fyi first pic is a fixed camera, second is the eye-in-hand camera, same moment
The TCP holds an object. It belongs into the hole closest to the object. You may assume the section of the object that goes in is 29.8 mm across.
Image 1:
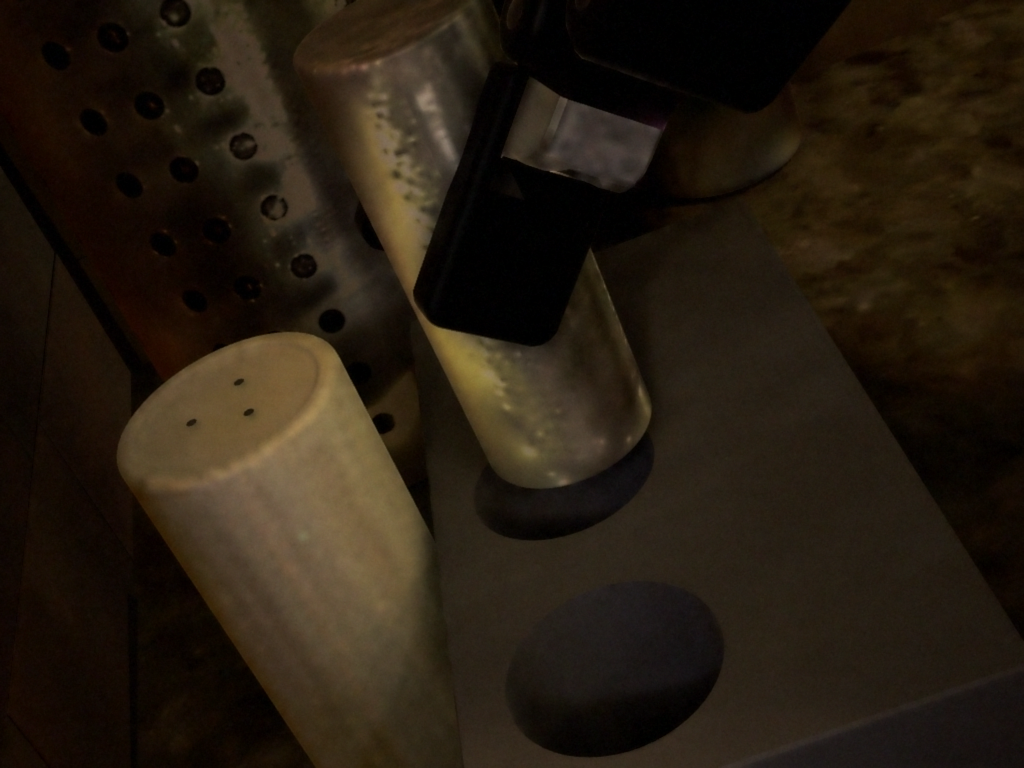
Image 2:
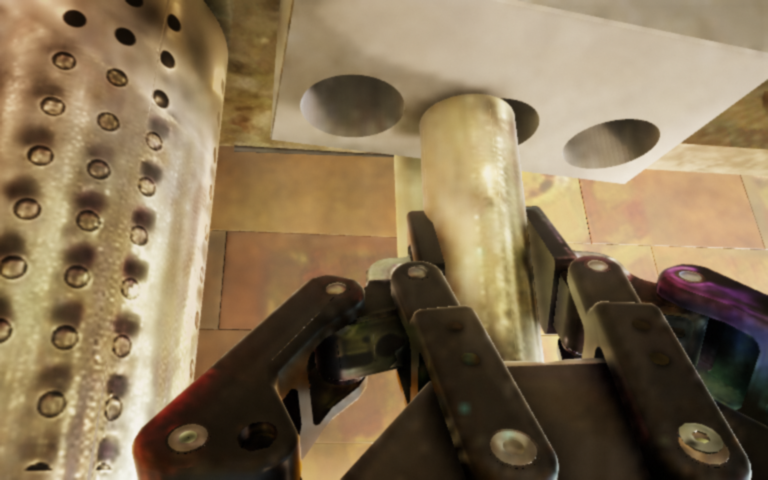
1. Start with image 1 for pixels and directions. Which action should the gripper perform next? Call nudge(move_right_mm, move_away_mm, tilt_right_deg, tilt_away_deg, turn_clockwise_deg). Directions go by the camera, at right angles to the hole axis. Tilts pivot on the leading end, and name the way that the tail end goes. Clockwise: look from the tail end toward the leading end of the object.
nudge(-3.9, -9.3, 1, 0, 0)
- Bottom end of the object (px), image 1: [570, 431]
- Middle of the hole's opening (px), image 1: [562, 473]
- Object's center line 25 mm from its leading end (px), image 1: [519, 316]
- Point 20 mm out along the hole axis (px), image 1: [523, 380]
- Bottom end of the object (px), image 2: [466, 120]
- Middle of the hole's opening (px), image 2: [489, 128]
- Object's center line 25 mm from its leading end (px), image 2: [472, 191]
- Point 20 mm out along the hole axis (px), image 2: [495, 182]
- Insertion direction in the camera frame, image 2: [-0.02, -0.92, 0.39]
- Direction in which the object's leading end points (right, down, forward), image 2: [-0.02, -0.93, 0.37]
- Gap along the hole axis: 0.8 mm
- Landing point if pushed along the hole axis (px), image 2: [466, 118]
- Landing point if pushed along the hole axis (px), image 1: [571, 434]
